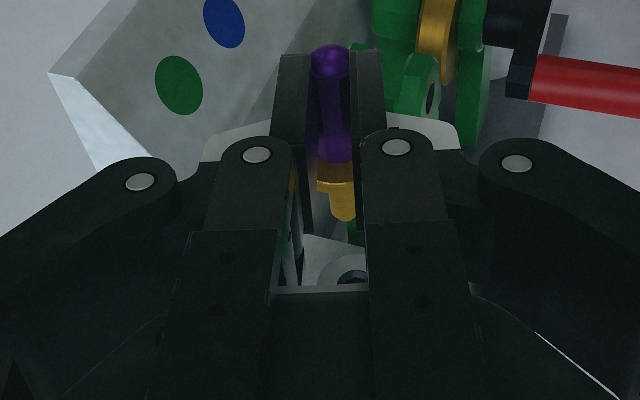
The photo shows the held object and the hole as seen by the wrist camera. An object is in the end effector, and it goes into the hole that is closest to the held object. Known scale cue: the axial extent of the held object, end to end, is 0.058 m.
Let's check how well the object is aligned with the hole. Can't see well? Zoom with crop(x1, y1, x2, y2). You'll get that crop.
crop(190, 110, 440, 360)
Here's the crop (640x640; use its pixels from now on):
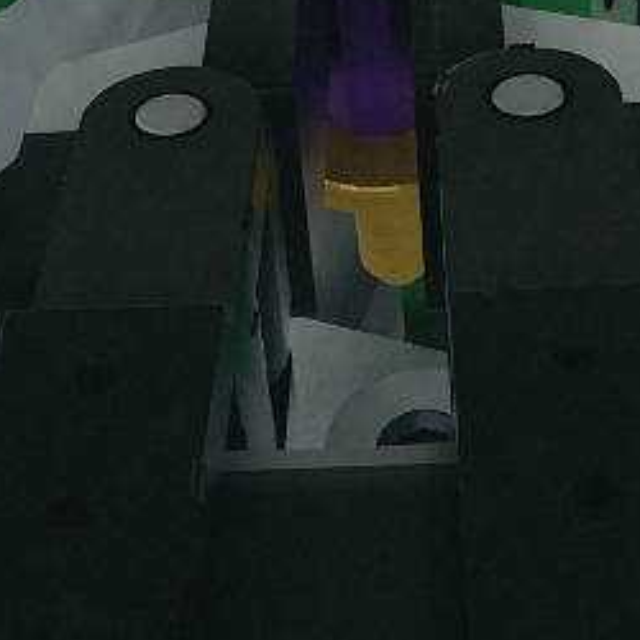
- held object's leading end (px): [399, 268]
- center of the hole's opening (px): [424, 450]
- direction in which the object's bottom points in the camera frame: [0.09, 0.61, 0.78]
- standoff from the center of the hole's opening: 43.1 mm
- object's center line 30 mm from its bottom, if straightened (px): [377, 74]
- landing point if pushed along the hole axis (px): [423, 478]

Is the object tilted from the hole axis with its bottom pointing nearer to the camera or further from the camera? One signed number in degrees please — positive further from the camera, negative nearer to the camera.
1

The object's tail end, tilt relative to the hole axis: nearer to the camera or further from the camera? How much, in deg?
nearer, 1°

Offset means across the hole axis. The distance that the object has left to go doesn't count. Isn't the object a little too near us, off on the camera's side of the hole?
Yes

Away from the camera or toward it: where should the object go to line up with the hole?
Away from it

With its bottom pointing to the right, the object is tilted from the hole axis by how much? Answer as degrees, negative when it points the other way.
-1
